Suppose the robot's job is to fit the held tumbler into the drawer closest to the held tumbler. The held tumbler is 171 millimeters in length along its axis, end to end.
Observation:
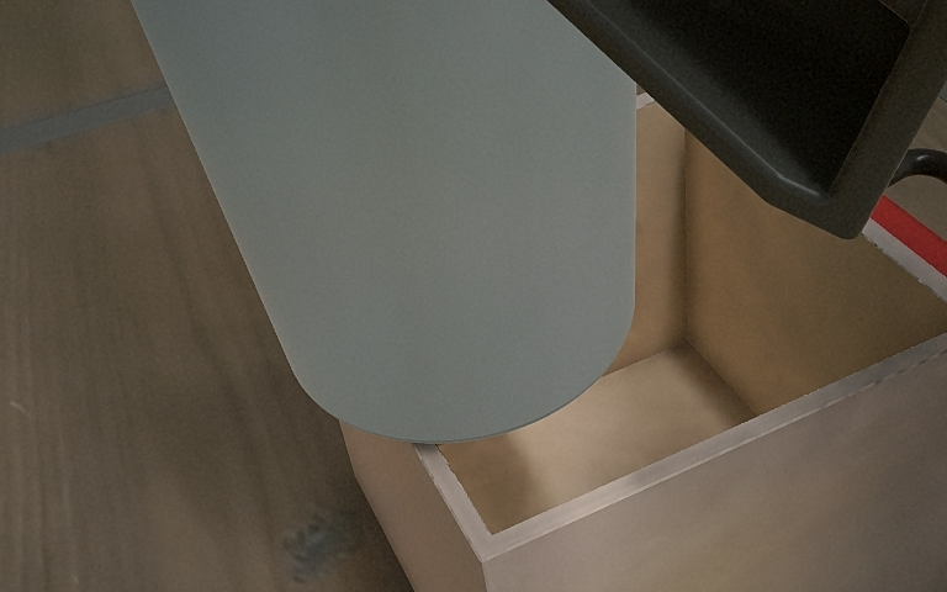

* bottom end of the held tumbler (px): (459, 311)
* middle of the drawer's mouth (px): (606, 271)
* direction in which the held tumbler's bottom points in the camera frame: [0.14, 0.72, 0.68]
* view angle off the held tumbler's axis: 46 deg
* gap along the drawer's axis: 3.9 mm
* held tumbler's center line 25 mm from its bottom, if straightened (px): (442, 214)
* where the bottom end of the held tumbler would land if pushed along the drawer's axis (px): (461, 325)

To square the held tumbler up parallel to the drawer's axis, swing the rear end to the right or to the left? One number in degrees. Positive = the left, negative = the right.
-1

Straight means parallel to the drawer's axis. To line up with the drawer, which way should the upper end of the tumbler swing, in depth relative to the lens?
Away from the lens

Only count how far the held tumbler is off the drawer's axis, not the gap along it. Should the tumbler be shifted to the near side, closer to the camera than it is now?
No

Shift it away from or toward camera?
Away
